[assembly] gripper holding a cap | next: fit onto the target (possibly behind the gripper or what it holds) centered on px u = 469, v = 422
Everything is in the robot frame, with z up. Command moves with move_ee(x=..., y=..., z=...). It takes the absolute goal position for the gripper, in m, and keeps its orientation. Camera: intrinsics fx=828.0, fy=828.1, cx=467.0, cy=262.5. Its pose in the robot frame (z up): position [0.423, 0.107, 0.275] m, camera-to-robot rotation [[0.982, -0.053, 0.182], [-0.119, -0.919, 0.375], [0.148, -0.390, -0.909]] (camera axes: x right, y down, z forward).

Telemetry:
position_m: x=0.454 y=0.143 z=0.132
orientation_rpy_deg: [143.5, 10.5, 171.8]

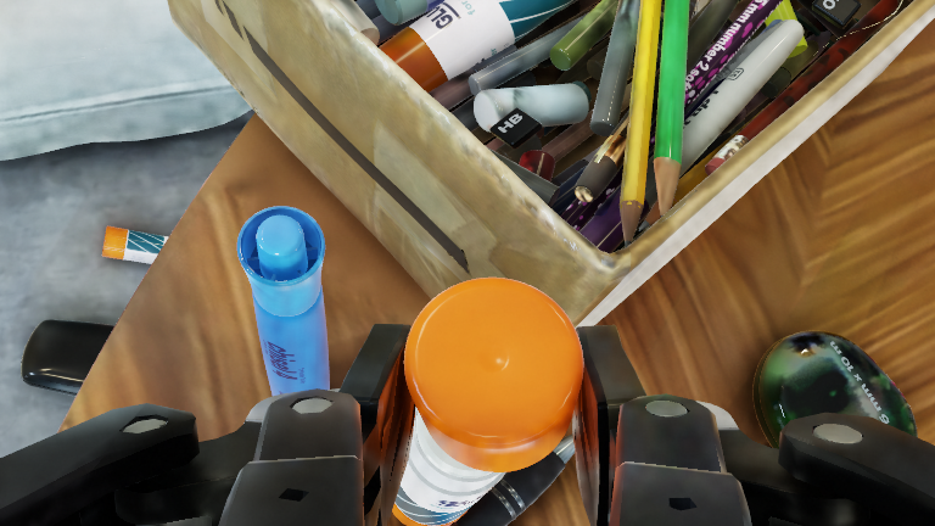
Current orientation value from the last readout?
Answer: [143.5, 10.5, 171.8]
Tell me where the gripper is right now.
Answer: x=0.454 y=0.143 z=0.132
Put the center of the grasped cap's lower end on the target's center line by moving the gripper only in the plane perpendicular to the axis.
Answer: move_ee(x=0.454, y=0.145, z=0.132)
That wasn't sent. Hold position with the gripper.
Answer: move_ee(x=0.454, y=0.143, z=0.132)
